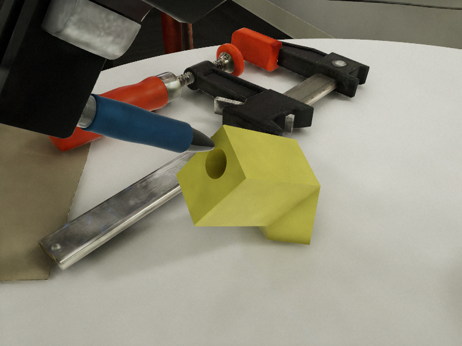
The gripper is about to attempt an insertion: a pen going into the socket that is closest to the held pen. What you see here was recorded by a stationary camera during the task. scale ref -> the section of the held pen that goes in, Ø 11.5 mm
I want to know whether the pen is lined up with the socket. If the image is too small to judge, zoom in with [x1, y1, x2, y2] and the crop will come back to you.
[110, 70, 250, 210]
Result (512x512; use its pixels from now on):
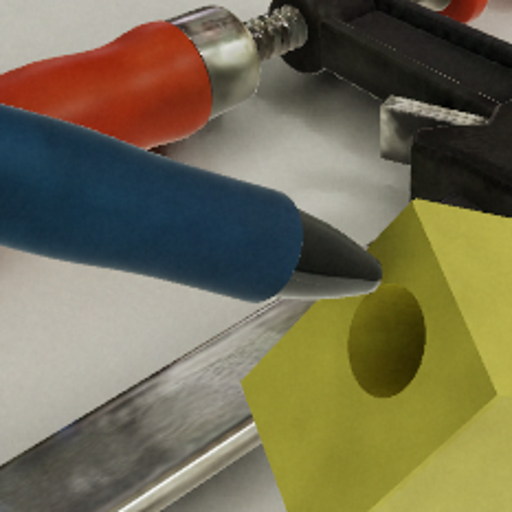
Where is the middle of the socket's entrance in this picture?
(385,340)
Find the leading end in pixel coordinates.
(370,275)
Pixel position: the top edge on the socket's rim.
(394,283)
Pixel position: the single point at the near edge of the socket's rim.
(425,347)
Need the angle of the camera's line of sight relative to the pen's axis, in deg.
45
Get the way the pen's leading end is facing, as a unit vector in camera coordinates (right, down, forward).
[0.65, 0.15, 0.74]
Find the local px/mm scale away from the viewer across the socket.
6.3
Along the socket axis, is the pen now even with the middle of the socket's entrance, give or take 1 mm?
yes
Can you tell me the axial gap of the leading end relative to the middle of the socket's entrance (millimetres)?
0.9
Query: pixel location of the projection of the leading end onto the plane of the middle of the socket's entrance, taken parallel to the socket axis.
(376,276)
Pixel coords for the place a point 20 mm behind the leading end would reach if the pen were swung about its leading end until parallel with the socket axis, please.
(217,251)
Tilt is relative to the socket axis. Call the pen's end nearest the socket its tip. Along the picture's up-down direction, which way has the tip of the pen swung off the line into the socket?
Downward
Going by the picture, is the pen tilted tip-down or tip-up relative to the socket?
tip-down
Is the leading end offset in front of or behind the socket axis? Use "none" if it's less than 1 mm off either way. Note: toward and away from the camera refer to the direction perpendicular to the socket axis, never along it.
behind
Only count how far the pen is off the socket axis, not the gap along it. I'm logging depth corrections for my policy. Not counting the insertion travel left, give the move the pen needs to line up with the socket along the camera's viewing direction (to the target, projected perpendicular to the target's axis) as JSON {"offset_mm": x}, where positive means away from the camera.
{"offset_mm": -2.9}
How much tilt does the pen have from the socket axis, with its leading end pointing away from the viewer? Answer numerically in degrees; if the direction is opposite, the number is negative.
4
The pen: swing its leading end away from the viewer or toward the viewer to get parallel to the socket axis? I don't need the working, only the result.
toward
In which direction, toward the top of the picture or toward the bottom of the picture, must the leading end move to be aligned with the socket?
down
